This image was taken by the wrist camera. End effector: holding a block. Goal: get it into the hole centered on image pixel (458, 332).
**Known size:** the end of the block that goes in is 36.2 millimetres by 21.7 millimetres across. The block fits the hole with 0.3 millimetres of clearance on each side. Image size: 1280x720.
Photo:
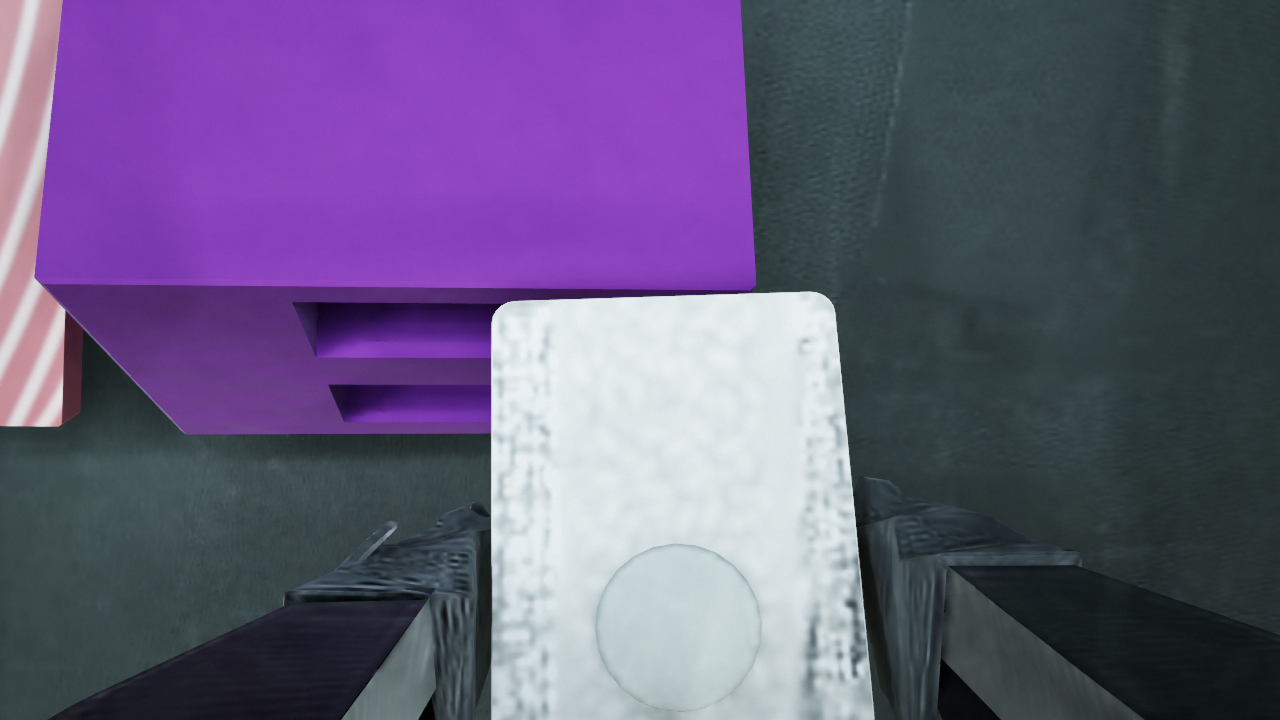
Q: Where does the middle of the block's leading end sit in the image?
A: x=661, y=334
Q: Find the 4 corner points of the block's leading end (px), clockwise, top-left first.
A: x=493, y=301, x=831, y=290, x=808, y=364, x=513, y=373
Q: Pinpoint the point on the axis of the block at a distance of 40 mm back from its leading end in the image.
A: x=676, y=695
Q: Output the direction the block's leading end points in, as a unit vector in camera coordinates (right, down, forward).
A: [-0.03, -0.93, 0.36]
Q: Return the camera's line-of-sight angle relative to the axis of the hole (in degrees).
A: 73 degrees
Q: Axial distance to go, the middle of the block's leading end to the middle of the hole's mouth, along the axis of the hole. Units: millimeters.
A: 4.7 mm
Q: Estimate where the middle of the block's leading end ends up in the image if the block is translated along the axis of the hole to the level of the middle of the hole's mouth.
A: x=660, y=295
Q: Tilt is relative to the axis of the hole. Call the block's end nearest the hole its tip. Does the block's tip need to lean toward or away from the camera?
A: It needs to lean toward the camera.
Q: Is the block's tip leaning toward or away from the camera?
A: It's leaning away from the camera.
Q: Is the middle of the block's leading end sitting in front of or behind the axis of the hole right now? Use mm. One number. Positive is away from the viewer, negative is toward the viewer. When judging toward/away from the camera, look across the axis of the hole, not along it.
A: -13.4
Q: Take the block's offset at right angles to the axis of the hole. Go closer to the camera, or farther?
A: Farther.
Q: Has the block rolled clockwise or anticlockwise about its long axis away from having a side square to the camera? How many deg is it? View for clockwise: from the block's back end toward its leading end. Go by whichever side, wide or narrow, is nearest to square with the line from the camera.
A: clockwise, 1 degree
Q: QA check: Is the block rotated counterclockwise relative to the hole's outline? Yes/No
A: Yes
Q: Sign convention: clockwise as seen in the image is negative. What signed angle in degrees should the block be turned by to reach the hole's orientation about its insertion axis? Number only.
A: -7
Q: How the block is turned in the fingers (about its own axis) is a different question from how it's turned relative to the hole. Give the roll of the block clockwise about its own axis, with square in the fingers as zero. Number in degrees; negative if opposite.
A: -2
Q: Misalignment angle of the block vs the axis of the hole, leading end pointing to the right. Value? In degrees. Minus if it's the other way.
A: 0
